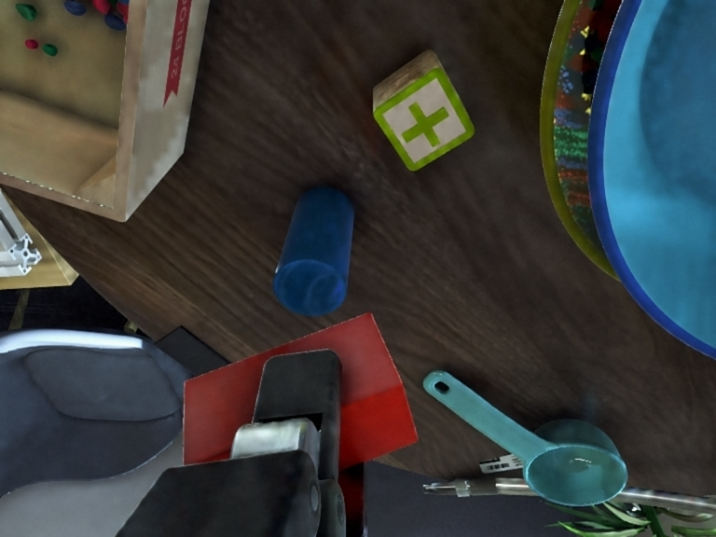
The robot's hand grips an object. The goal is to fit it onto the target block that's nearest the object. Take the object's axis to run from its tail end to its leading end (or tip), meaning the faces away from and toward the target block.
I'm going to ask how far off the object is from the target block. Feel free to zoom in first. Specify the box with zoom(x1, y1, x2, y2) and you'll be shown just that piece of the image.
zoom(140, 210, 440, 510)
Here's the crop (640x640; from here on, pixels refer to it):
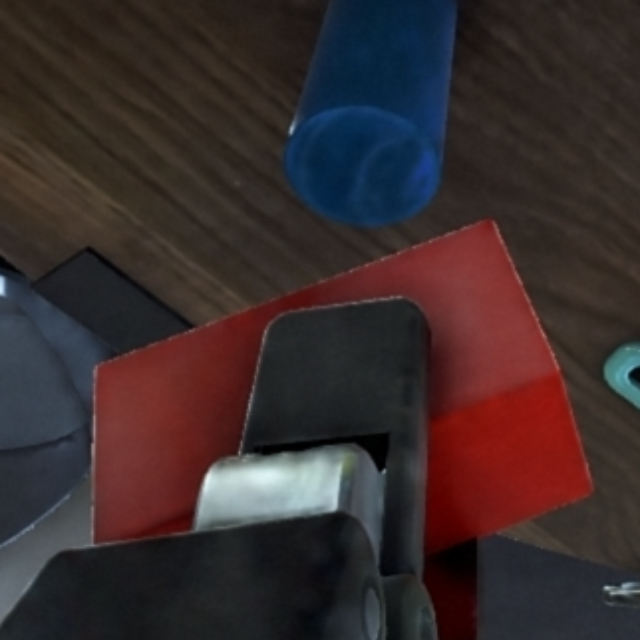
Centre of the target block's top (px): (362, 169)
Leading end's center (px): (327, 350)
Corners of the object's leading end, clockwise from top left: (93, 363), (491, 214), (530, 339), (178, 475)
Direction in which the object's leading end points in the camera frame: [-0.27, -0.57, 0.78]
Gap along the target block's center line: 44 mm
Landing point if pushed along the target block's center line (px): (362, 168)
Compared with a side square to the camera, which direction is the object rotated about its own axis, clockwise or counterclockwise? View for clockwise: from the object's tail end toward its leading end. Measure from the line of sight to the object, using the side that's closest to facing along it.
Counterclockwise
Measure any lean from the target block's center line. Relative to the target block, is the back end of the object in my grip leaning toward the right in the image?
Yes
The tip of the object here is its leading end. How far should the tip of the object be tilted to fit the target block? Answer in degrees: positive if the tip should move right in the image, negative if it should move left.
+17°
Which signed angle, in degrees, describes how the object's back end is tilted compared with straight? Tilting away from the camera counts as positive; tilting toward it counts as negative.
-4°
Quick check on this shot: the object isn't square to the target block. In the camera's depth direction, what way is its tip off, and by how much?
Away from the camera, 4°
